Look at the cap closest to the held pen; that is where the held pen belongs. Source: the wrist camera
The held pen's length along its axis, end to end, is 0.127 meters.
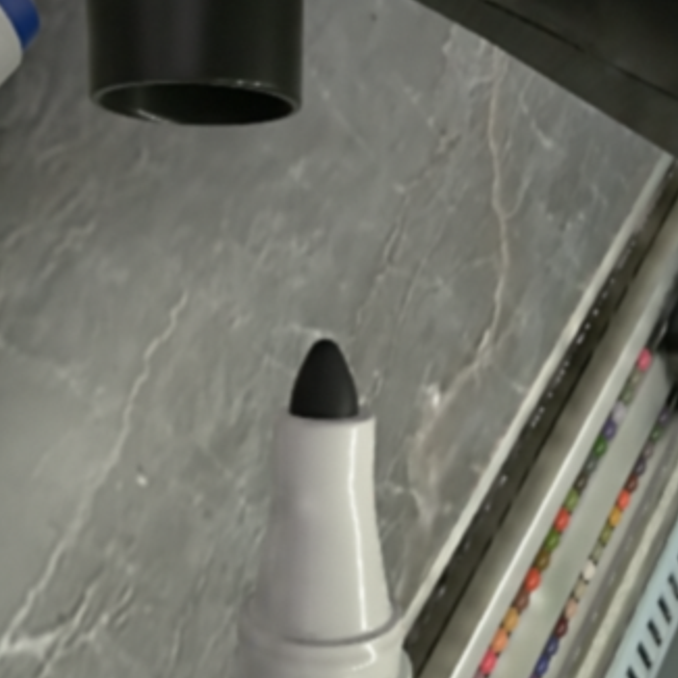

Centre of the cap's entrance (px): (196, 106)
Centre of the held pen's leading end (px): (325, 338)
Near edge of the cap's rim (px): (189, 84)
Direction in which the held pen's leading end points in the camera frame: [0.01, -0.94, -0.35]
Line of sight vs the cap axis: 79°
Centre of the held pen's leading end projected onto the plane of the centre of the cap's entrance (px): (330, 89)
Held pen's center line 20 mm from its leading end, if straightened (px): (319, 627)
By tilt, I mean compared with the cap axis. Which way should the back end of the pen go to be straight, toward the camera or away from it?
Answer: Toward the camera, by 6°.
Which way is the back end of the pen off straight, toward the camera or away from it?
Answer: Away from the camera, by 6°.
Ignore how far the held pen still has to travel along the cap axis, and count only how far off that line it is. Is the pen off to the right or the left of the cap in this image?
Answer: The right
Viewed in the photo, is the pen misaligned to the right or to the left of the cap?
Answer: Right
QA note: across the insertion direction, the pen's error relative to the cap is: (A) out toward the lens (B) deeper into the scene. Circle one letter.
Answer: A
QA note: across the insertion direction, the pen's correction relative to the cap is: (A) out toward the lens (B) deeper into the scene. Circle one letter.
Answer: B
